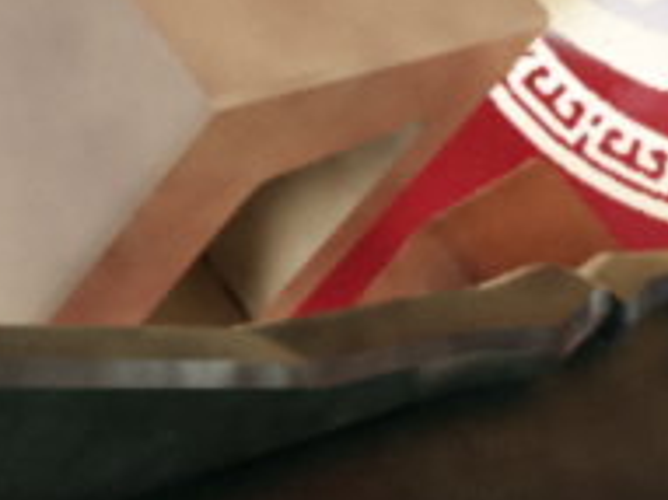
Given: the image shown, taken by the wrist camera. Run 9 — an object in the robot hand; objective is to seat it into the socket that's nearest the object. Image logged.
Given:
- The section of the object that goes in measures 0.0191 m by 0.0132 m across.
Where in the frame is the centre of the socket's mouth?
(261, 253)
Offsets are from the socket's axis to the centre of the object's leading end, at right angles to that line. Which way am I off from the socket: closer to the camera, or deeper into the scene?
Deeper into the scene.
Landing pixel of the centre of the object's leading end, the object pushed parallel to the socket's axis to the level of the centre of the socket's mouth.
(368, 212)
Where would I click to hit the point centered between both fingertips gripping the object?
(456, 355)
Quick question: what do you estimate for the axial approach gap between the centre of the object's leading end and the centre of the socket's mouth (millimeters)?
4 mm
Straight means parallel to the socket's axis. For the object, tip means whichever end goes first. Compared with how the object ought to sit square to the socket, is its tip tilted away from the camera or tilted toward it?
Away from the camera
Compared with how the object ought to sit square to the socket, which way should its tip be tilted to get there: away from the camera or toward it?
Toward it
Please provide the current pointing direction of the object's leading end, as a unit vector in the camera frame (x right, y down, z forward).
[-0.62, -0.70, 0.35]
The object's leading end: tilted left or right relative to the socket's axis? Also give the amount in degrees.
0 degrees
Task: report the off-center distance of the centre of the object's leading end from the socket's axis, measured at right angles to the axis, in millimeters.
11 mm
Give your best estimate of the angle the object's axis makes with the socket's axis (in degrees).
4 degrees
